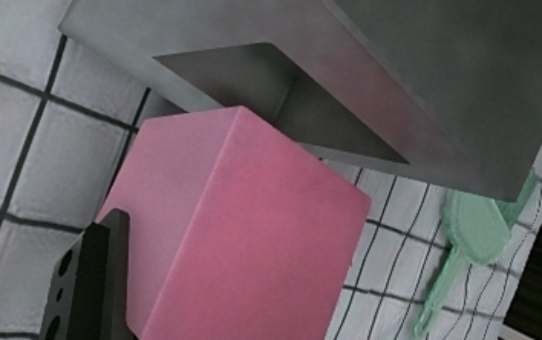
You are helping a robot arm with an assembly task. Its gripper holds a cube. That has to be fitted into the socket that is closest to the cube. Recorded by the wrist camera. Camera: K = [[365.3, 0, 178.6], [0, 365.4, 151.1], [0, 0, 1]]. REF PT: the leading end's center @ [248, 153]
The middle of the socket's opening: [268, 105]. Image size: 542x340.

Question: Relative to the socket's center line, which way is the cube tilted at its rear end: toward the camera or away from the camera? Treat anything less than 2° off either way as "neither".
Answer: toward
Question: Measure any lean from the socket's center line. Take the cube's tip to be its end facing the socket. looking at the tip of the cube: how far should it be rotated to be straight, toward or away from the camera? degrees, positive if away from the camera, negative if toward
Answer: -8°
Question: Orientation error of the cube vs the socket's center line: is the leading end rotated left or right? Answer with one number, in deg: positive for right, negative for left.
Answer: -4
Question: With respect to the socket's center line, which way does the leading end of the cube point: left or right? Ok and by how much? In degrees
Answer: left, 4°
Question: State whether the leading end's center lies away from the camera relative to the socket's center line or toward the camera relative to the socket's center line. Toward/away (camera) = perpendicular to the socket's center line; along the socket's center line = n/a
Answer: away
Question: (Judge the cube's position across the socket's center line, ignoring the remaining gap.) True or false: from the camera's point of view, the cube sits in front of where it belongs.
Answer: False
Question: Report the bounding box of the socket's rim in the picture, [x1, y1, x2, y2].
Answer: [150, 41, 412, 165]
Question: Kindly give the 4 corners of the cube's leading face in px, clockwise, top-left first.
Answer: [144, 117], [244, 101], [375, 198], [250, 181]
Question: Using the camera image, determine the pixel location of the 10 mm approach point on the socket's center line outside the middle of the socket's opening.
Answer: [251, 138]
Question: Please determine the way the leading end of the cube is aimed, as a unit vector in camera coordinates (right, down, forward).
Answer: [0.40, -0.89, 0.20]
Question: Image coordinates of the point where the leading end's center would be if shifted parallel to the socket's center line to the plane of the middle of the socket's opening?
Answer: [266, 116]
